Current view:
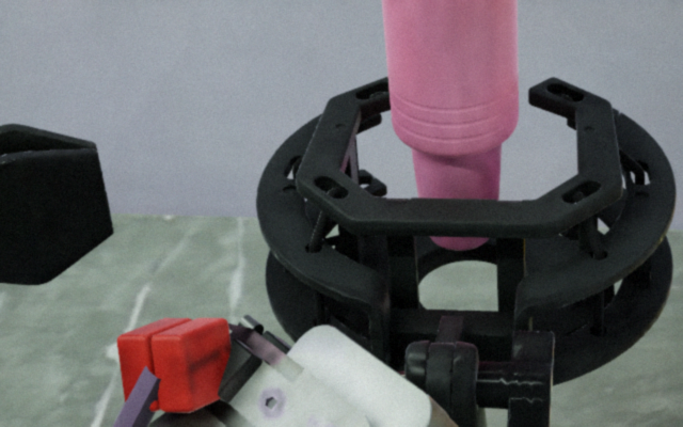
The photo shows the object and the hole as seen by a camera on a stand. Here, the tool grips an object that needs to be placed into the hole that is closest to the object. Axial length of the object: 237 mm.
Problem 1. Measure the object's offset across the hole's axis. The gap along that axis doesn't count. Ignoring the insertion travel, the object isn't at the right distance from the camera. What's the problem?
It's too far from the camera.
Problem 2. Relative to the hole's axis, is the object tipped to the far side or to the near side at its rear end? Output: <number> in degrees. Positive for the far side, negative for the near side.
-1
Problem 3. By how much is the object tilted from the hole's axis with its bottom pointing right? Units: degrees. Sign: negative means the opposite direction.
1
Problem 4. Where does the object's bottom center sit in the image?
(460, 234)
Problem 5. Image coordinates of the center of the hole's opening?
(467, 278)
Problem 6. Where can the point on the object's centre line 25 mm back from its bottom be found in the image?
(456, 156)
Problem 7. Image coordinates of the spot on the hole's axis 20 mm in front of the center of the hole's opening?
(465, 217)
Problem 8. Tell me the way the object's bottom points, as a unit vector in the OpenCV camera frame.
[0.08, 0.80, 0.59]
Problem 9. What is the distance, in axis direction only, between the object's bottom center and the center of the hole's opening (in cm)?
1.1 cm
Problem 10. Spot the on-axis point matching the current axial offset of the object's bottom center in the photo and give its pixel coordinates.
(466, 244)
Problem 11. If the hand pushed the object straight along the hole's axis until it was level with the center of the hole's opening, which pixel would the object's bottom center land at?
(461, 267)
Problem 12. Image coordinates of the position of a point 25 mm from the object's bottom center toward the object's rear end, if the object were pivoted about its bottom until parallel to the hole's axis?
(458, 154)
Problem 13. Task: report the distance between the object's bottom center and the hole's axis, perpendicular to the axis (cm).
0.5 cm
